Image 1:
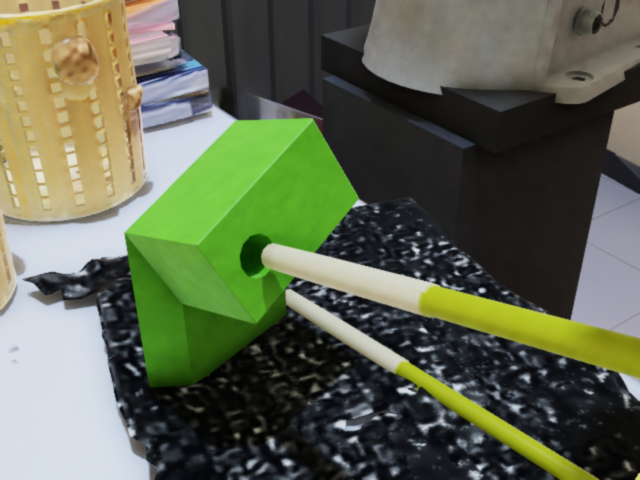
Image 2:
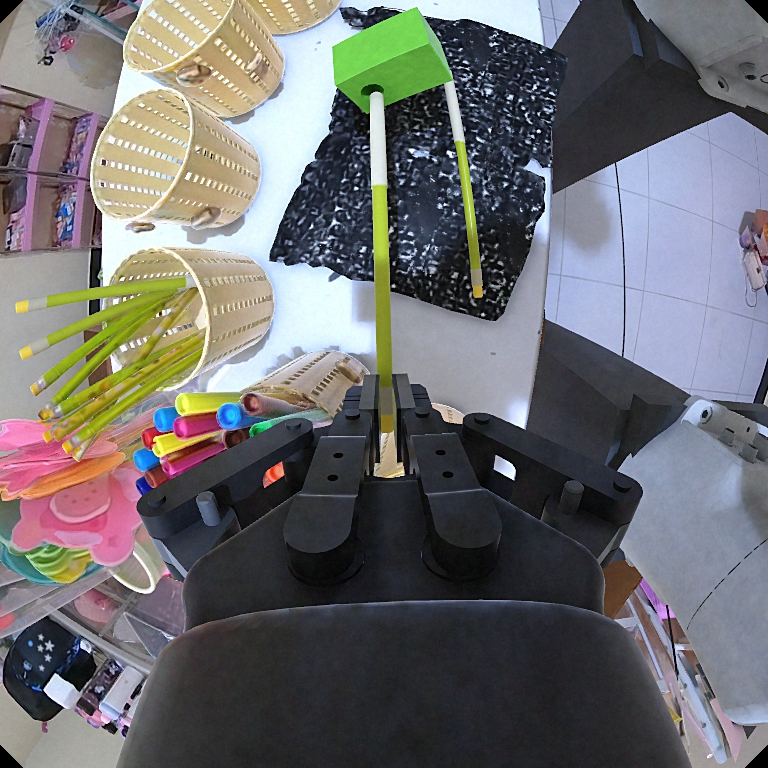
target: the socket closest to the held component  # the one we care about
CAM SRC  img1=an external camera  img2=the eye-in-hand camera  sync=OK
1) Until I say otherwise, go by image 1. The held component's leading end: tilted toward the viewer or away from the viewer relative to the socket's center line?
Away

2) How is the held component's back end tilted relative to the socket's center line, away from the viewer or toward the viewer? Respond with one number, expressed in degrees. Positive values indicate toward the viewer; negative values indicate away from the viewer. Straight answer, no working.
+3

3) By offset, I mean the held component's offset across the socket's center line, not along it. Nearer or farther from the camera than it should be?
farther

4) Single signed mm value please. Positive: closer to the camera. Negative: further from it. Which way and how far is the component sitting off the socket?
-2

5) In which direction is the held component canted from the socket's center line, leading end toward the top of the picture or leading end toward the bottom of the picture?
Up

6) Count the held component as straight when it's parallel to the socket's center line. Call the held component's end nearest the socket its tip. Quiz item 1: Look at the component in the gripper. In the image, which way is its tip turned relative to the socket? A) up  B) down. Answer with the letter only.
A

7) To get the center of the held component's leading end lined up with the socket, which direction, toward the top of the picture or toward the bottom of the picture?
Down

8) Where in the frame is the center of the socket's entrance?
(257, 256)

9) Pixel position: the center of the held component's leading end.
(268, 255)

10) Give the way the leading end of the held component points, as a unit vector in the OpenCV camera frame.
[-0.63, -0.15, 0.77]

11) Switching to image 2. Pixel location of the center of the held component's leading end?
(376, 94)

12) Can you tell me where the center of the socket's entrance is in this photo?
(372, 91)

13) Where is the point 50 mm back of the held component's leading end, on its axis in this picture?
(378, 165)

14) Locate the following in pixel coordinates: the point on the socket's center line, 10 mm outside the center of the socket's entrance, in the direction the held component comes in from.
(374, 103)

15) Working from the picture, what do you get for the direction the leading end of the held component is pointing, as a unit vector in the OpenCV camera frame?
[-0.03, -1.00, -0.03]

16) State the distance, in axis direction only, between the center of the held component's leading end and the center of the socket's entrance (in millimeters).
3 mm

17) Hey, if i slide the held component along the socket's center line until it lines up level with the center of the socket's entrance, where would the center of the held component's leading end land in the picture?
(376, 91)

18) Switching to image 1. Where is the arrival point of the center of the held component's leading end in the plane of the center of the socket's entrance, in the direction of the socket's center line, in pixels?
(263, 254)

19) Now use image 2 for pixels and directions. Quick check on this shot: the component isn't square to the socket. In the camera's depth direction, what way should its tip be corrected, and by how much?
Away from the camera, 2°

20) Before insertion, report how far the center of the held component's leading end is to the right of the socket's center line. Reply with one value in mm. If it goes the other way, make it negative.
+2

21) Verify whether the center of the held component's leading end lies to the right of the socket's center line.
Yes
